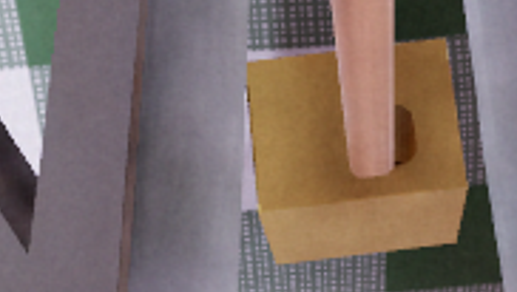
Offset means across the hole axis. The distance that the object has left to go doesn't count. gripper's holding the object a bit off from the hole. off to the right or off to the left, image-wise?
to the left
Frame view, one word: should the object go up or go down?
up
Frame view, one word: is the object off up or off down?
down
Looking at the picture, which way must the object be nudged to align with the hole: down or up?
Up
